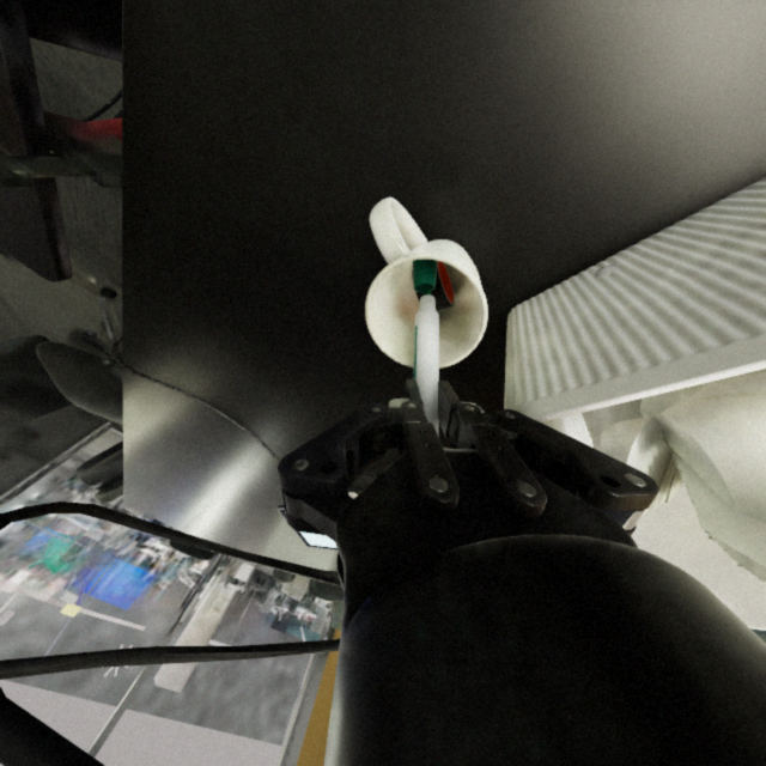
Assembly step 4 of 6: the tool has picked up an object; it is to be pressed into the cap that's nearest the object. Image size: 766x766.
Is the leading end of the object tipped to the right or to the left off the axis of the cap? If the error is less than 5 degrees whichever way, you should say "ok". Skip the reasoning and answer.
ok
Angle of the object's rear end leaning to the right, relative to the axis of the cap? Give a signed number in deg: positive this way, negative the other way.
0.8
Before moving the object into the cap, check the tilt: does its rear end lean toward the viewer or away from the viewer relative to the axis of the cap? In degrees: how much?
5.9 degrees toward
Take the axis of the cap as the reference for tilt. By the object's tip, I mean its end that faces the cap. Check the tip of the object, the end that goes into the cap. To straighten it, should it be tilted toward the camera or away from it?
Toward the camera
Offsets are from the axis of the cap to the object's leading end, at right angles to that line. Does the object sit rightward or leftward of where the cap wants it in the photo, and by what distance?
Rightward, 2 mm
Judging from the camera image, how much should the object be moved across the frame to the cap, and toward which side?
2 mm toward the left
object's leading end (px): (427, 290)
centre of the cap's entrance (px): (424, 287)
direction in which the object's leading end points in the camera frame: [0.06, -0.97, 0.22]
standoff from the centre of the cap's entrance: 3 mm
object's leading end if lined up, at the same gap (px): (424, 291)
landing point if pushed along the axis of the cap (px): (427, 286)
